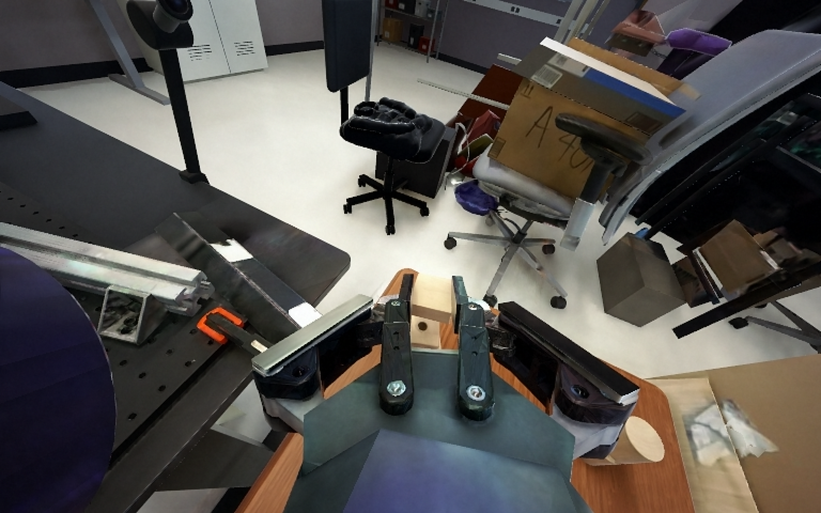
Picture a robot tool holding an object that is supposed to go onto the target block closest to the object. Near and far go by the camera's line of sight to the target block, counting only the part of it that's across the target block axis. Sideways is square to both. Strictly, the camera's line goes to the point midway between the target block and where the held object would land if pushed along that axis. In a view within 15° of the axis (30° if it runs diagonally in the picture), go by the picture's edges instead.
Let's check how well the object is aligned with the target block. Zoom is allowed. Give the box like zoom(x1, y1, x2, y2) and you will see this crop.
zoom(370, 240, 480, 350)
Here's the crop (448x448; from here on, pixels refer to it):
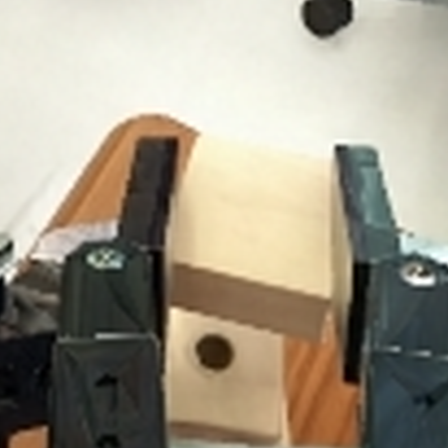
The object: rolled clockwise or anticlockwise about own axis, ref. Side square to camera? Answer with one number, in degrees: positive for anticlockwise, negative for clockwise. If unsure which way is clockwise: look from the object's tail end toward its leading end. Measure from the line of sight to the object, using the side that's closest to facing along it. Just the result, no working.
-9
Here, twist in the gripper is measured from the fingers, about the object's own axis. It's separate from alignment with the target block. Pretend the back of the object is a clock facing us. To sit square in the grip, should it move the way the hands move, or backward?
It should move backward, 12°.
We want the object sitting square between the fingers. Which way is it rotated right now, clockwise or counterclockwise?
Right now it's rotated clockwise, by 12°.
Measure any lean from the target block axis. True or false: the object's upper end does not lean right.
true
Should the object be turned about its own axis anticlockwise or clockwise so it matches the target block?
anticlockwise
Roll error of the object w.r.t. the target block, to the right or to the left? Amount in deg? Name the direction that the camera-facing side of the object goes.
left, 12 degrees
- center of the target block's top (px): [215, 352]
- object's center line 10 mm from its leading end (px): [258, 224]
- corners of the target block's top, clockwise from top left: [151, 275], [285, 297], [285, 436], [137, 414]
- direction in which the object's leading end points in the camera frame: [0.02, 0.72, 0.70]
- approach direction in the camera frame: [-0.17, 0.65, 0.74]
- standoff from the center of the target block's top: 34.8 mm
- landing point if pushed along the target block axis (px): [217, 345]
